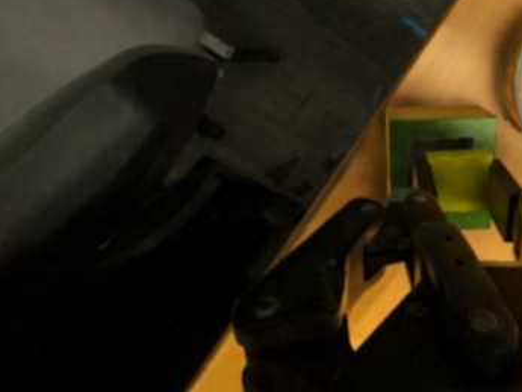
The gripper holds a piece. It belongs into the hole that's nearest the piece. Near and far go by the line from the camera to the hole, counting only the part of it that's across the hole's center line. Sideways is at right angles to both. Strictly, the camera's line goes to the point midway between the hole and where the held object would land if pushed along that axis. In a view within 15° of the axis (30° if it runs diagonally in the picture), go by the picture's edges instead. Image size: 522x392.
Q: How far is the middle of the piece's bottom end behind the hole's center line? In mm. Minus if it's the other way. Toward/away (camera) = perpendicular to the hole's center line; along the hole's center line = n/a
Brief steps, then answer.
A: Leading end at (452,174), hole at (439,166)
Gap along the axis ≈ 4.4 mm
Pushed straight in, it lands at (450,171)
Its miss has a component of 9.8 px away from the viewer
Scale that way ≈ 1.82 px/mm
Offset = 9.8 / 1.82 = 5.4 mm
Final answer: 5.4

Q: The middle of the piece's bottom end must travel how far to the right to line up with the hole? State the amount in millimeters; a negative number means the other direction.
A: -3.6

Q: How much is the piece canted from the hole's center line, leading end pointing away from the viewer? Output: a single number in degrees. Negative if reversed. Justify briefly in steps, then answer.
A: Leading end at (452,174)
10 mm back along its center line: (456,181)
If it were straight, that would be at (457,182)
The difference has a component of 1.9 px toward the viewer
At about 1.95 px/mm, that's 1.9 / 1.95 = 1.0 mm
Its back end leans asin(1.0 / 10) = 6° that way, so its leading end points away from the viewer
Final answer: 6

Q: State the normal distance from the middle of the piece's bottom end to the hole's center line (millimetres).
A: 6.5
